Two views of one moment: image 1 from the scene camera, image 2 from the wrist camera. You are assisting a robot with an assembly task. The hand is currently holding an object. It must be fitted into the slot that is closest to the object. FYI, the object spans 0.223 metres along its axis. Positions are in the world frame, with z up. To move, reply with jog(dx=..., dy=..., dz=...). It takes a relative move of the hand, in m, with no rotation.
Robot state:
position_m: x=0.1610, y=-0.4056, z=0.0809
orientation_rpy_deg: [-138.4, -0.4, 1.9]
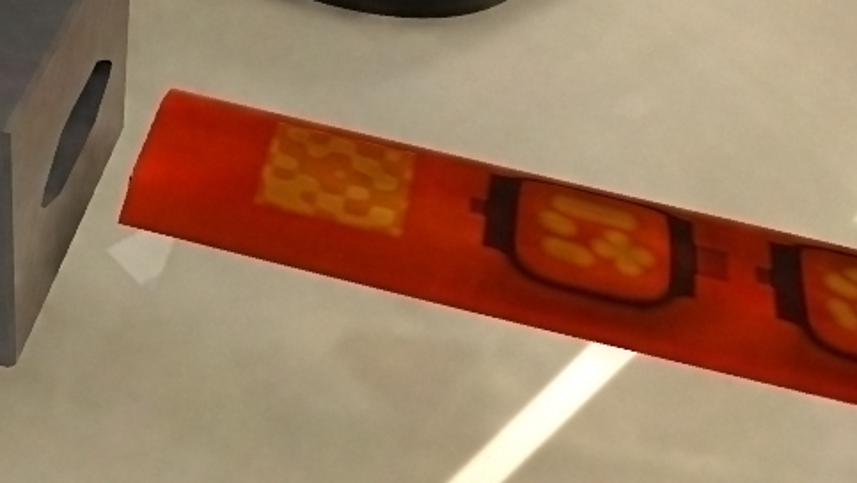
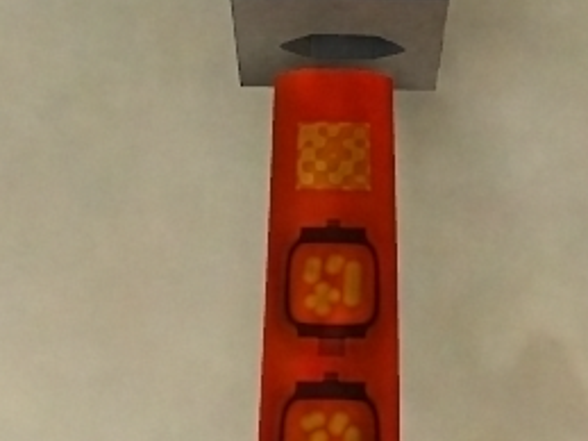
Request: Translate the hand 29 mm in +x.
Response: jog(dx=0.0290, dy=0.0000, dz=0.0000)
